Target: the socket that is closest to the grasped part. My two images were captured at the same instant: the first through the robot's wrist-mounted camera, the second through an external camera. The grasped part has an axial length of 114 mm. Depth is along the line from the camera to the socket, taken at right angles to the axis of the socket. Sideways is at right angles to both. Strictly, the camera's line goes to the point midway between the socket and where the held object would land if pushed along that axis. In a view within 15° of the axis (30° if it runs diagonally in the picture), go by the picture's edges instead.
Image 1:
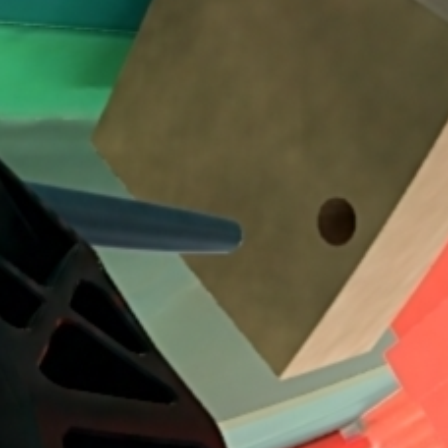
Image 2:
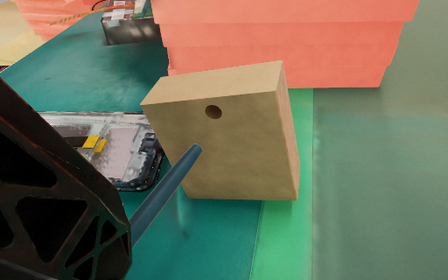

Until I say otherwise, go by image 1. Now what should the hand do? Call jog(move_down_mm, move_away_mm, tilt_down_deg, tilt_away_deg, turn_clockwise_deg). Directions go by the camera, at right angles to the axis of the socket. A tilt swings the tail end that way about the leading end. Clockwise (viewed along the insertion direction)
jog(0.0, -0.2, 8, 10, 0)
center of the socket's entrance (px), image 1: [336, 221]
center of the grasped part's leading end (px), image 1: [232, 236]
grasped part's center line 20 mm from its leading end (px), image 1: [143, 226]
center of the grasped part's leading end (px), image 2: [198, 147]
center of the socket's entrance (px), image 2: [213, 112]
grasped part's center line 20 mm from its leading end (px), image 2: [171, 180]
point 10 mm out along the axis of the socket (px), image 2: [207, 124]
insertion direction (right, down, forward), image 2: [0.24, -0.65, 0.72]
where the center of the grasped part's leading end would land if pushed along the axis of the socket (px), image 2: [213, 112]
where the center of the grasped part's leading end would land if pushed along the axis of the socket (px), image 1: [335, 221]
